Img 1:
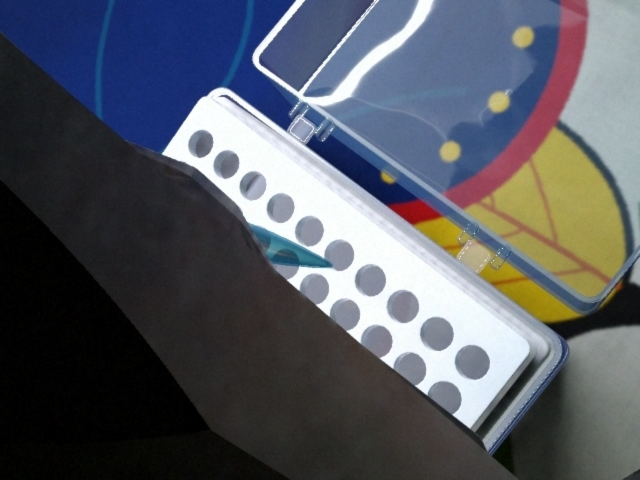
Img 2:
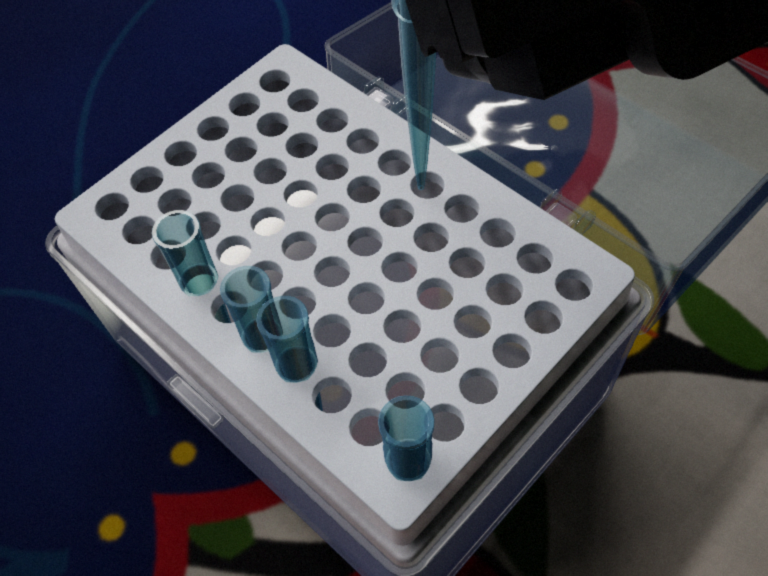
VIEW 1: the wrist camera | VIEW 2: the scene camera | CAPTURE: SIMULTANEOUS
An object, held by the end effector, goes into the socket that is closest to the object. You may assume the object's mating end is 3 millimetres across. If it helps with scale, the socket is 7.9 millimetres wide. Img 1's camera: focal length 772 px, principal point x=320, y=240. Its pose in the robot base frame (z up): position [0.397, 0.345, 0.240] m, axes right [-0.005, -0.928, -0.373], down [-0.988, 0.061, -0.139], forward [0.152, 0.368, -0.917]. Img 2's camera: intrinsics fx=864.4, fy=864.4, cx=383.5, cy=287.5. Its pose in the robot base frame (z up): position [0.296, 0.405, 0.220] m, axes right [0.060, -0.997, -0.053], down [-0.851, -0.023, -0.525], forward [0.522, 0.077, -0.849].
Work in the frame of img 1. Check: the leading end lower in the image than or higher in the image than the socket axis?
Lower
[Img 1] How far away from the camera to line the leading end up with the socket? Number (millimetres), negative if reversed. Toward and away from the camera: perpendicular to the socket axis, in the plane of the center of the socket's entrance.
-0.4
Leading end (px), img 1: x=330, y=265
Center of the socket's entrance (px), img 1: x=339, y=255
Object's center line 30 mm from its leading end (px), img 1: x=280, y=250
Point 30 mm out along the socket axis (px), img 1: x=290, y=238
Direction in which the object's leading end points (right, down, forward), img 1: [0.37, 0.13, 0.92]
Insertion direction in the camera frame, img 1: [0.37, 0.14, 0.92]
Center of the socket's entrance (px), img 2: x=427, y=184
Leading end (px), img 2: x=421, y=187
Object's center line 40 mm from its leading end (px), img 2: x=418, y=57
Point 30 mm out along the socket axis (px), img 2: x=426, y=92
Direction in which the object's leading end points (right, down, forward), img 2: [0.05, 0.52, 0.85]
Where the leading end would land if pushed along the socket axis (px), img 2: x=421, y=194
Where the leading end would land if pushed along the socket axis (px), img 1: x=333, y=266
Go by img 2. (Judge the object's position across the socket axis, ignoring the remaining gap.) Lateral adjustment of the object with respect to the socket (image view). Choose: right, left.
Right
